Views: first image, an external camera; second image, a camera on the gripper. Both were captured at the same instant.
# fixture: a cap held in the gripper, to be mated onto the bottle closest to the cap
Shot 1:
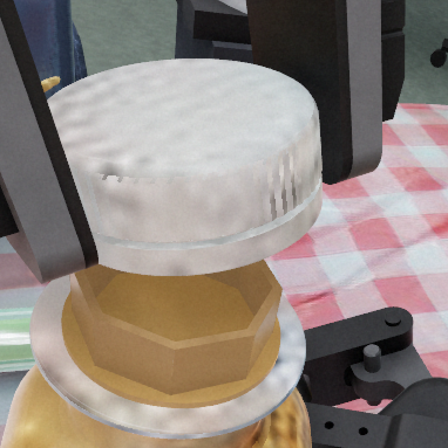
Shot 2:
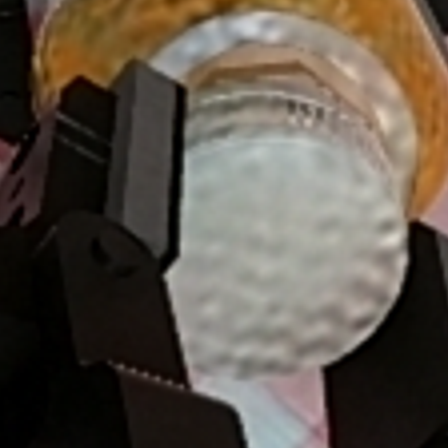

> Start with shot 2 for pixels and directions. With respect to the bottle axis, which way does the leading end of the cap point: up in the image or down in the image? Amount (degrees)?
Up, 15 degrees
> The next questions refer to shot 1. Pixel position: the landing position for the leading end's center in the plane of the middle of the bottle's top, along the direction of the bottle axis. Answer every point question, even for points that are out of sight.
(188, 263)
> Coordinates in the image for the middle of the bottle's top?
(179, 274)
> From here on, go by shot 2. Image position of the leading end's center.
(250, 207)
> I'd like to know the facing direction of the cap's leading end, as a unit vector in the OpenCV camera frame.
[-0.08, -0.50, 0.87]
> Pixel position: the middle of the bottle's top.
(270, 184)
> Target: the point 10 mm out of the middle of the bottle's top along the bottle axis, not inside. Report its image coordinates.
(276, 203)
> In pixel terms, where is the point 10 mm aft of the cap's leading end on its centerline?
(256, 249)
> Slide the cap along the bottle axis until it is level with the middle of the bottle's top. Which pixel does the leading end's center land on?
(245, 186)
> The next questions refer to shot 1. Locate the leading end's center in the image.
(193, 204)
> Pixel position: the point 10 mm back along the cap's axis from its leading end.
(181, 131)
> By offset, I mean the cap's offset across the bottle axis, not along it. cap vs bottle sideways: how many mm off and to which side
1.2 mm, right
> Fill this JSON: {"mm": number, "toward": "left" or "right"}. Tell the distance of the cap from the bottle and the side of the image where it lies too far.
{"mm": 1.2, "toward": "right"}
